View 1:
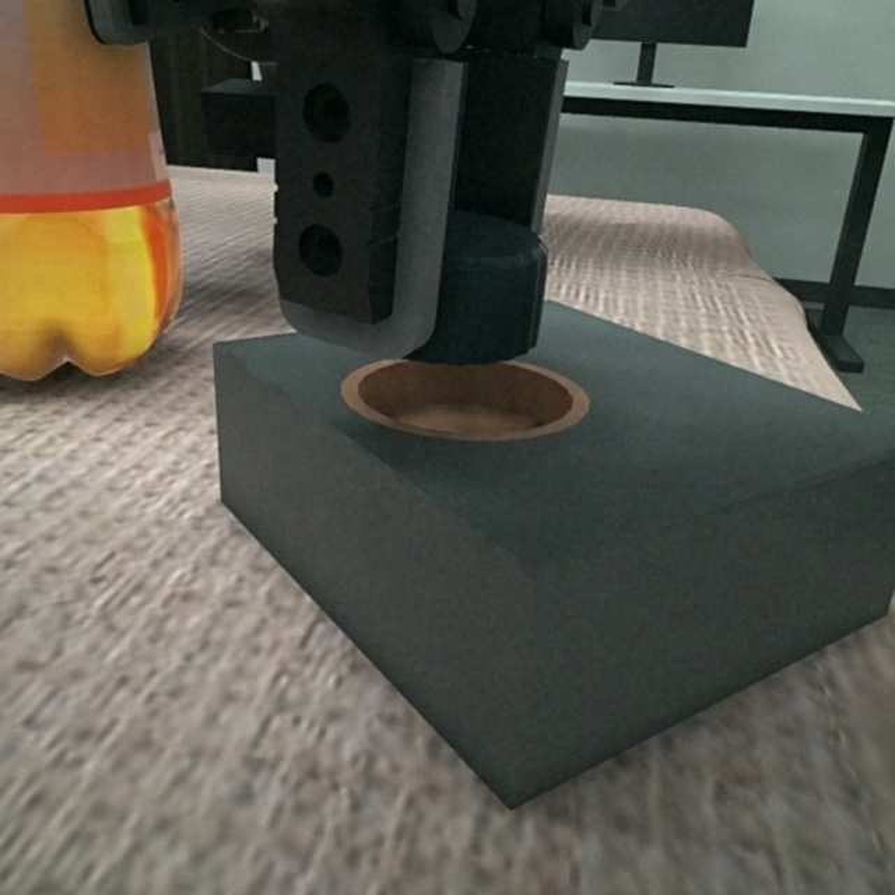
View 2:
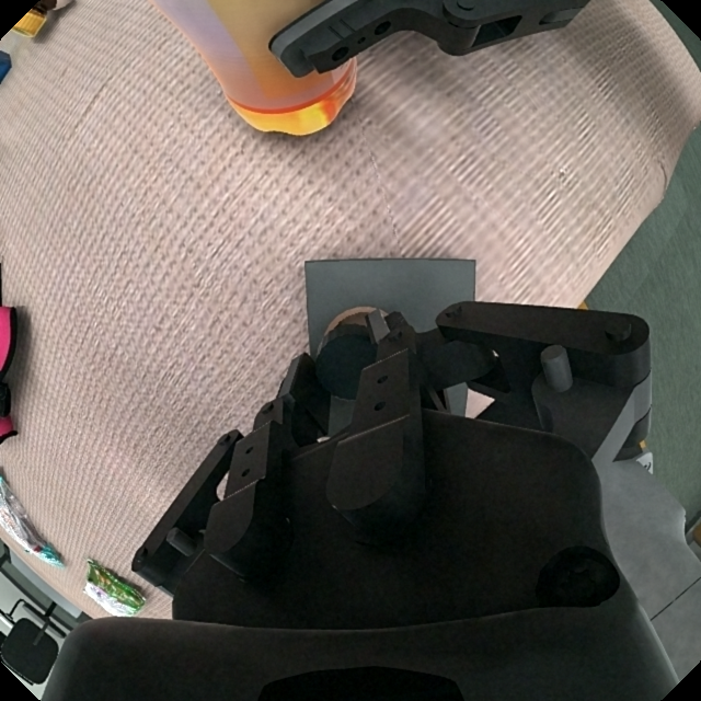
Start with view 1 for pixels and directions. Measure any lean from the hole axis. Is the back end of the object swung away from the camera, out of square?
No

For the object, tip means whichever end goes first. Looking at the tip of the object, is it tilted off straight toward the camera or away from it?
Away

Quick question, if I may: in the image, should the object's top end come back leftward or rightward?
It should come back 2° leftward.

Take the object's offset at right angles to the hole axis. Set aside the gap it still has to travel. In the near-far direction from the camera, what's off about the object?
It's too near the camera.

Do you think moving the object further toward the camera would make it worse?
Yes

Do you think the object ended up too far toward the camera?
Yes

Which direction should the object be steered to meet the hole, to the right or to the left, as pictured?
It should be steered to the right.

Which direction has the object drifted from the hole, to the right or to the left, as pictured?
It has drifted to the left.
